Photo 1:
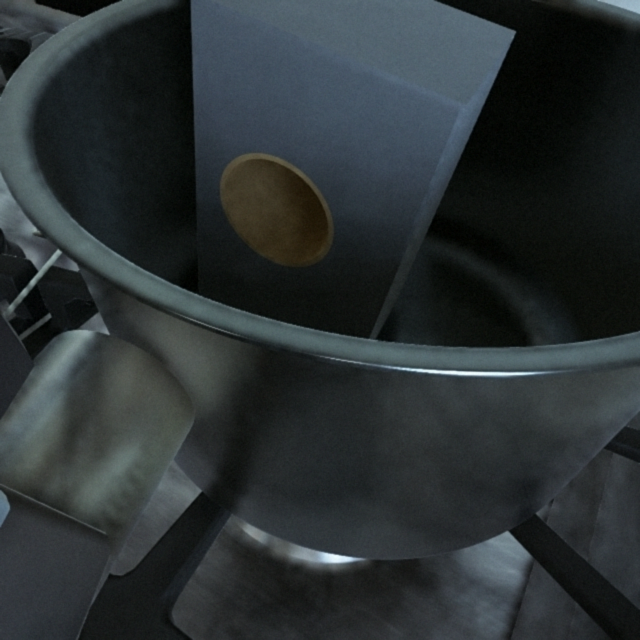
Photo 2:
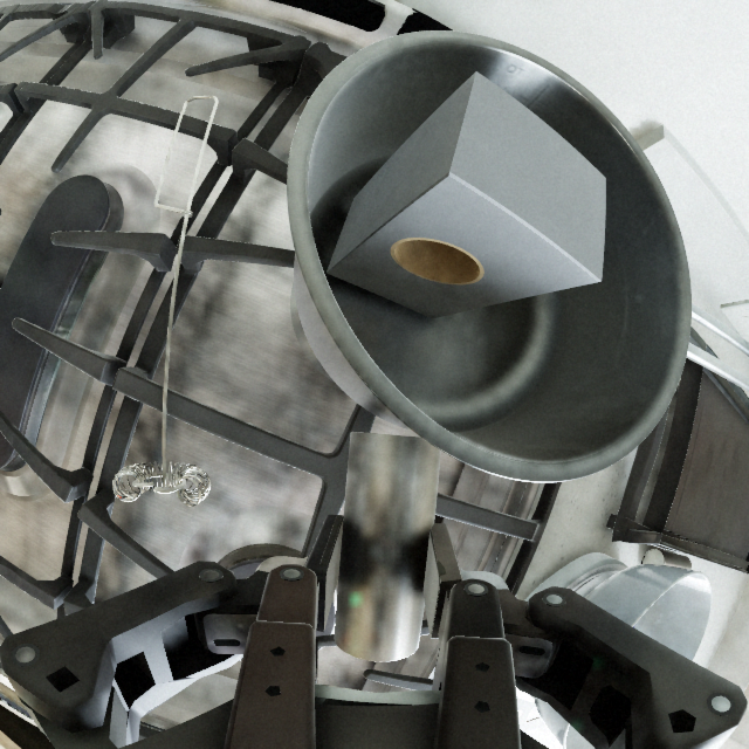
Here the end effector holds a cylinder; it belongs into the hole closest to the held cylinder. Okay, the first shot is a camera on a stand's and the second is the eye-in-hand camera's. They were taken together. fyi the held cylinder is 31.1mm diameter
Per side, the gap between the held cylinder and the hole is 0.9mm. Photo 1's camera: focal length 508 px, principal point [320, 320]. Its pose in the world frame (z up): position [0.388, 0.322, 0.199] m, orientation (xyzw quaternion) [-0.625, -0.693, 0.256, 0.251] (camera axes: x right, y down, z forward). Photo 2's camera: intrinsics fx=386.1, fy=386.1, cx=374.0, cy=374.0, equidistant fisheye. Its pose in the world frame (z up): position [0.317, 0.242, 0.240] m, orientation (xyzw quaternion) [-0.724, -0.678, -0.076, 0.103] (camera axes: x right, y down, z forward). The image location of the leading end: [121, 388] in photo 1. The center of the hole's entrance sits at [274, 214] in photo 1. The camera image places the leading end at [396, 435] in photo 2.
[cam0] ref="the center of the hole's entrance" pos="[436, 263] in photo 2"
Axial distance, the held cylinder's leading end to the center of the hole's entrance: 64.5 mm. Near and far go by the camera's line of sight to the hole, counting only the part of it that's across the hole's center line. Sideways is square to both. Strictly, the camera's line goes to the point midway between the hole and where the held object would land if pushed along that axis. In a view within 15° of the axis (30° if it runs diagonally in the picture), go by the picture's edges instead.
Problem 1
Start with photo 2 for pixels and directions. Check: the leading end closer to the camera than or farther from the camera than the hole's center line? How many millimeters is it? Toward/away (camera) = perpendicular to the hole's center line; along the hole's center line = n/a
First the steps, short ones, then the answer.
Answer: Photo 2: leading end at [396, 435], hole at [436, 263]
Photo 1: leading end at [121, 388], hole at [274, 214]
Let g be the gap along the axis, d the offset away from photo 2's camera, and s the offset to the right in photo 2
s ≈ 2.6 mm
In photo 2 it looks 58.3 mm out along the axis: 0.9 g + 0.43 d = 58.3
In photo 1 it looks 1.4 mm across the axis (right is positive): 0.8 d + 0.59 s = 1.4
Solving: g = 64.9 mm, d = -0.2 mm
Answer: 0.2 mm closer

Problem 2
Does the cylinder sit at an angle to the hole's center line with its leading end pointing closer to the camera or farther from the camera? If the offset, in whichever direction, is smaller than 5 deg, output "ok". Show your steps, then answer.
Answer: If it were straight, the cylinder would be seen about 91° from end-on
It's seen about 90° from end-on
Its back end leans 91 - 90 = 1° closer to the camera, so its leading end points farther from the camera
Answer: ok

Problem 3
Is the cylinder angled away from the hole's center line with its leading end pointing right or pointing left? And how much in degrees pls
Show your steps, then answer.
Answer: Leading end at [396, 435]
50 mm back along its center line: [383, 575]
If it were straight, that would be at [355, 568]
The difference has a component of 28.5 px right
At about 2.84 px/mm, that's 28.5 / 2.84 = 10.0 mm
Its back end leans asin(10.0 / 50) = 12° that way, so its leading end points left
Answer: 12 deg left
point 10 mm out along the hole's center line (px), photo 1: [256, 234]
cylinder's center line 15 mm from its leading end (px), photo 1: [75, 452]
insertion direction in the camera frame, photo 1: [0.44, -0.66, 0.61]
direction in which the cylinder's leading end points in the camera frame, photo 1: [0.27, -0.65, 0.71]
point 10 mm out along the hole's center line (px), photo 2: [430, 287]
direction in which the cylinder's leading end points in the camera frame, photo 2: [0.09, -0.98, 0.16]
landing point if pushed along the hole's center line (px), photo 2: [443, 264]
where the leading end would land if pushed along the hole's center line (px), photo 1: [282, 214]

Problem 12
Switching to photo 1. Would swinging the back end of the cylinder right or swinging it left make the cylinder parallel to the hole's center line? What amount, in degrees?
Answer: 6 deg left
